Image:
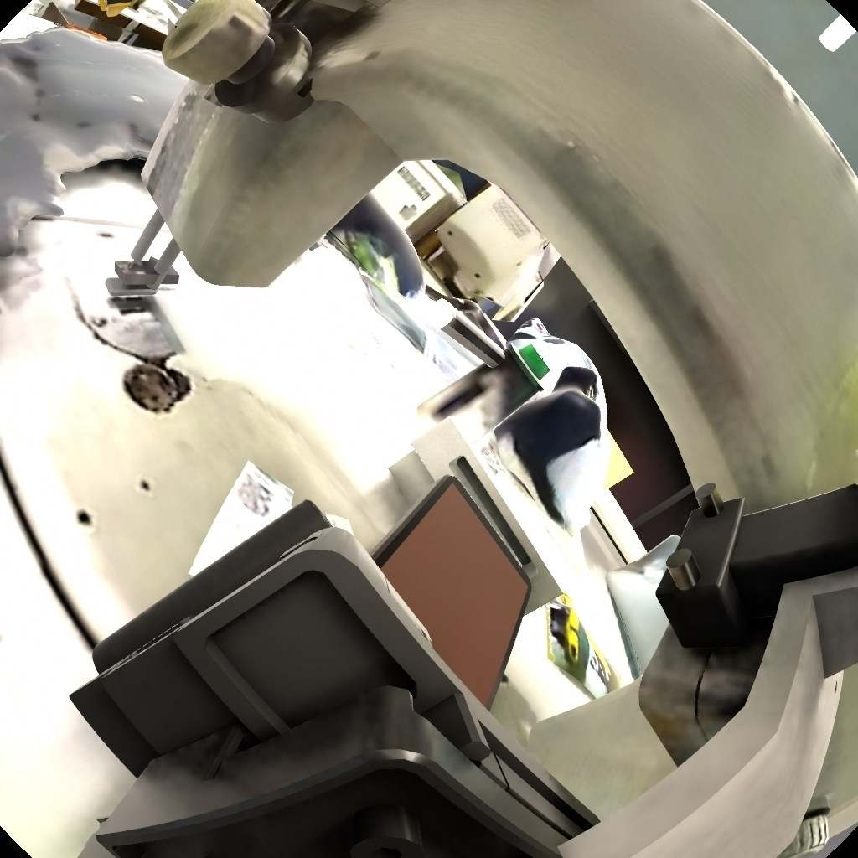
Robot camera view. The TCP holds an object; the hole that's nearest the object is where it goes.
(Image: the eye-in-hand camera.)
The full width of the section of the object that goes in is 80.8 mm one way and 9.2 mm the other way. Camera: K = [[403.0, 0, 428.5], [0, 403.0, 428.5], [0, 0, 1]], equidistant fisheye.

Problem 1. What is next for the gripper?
Swing the object's back end 12° right and 19° toward the top of the picture, pivoting on its leading end. Move the object 0.0017 m right and 0.0044 m toward the top of the picture. Then guide it straight in.
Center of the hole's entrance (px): (494, 519)
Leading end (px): (489, 532)
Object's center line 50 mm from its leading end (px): (457, 591)
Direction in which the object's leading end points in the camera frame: [0.39, -0.31, 0.87]
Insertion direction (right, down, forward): [0.21, 0.03, 0.98]
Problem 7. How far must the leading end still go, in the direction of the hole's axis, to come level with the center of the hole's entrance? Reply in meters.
Can't tell exactly when looking along the axis: probably 0.0000 to 0.0200 m. A look from the side would help.
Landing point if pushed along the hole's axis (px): (491, 527)
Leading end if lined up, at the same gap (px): (492, 524)
